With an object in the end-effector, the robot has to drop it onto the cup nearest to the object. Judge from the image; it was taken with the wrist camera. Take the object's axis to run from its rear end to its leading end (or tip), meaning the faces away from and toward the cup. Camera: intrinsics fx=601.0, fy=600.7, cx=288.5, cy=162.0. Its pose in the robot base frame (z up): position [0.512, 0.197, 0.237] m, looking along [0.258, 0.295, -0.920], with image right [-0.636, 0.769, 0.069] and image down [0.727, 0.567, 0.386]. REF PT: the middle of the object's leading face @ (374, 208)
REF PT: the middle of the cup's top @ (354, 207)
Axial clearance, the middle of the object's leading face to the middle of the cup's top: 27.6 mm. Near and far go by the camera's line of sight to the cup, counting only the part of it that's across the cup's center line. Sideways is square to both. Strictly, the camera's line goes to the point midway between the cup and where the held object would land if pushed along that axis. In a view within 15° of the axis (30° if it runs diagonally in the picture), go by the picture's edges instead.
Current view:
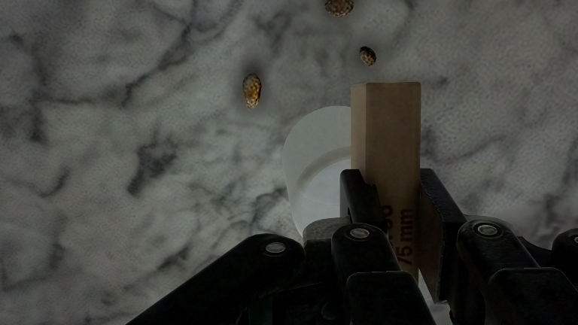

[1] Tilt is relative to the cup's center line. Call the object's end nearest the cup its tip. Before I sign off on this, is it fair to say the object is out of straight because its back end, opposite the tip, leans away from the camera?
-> No
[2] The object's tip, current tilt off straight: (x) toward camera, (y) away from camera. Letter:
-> y
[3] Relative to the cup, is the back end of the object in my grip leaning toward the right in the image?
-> Yes
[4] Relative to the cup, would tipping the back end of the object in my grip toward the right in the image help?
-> No
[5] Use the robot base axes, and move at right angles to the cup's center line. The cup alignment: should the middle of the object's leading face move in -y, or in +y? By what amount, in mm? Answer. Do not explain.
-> +y, 8.4 mm
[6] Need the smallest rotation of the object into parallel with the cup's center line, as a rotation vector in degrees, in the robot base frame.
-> [-11, 13, 0]
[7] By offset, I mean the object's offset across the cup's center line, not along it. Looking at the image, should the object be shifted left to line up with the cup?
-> Yes
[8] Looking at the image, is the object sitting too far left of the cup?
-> No
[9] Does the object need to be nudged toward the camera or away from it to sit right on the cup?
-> Away from it
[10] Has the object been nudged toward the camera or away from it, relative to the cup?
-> Toward it
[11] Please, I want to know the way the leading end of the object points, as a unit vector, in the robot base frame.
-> [0.22, 0.19, -0.96]
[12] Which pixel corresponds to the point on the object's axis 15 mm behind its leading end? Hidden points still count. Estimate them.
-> (384, 217)
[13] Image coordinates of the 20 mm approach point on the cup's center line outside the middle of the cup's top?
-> (364, 235)
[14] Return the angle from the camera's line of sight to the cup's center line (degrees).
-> 29°
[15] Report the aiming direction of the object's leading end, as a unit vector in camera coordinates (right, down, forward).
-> [-0.06, -0.10, 0.99]
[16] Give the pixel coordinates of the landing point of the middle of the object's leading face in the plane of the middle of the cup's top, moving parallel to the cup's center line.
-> (358, 171)
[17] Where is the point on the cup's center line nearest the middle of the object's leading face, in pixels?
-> (369, 248)
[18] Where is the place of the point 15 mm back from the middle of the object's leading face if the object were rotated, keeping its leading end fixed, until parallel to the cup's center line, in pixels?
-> (384, 232)
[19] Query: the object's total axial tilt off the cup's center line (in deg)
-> 17°
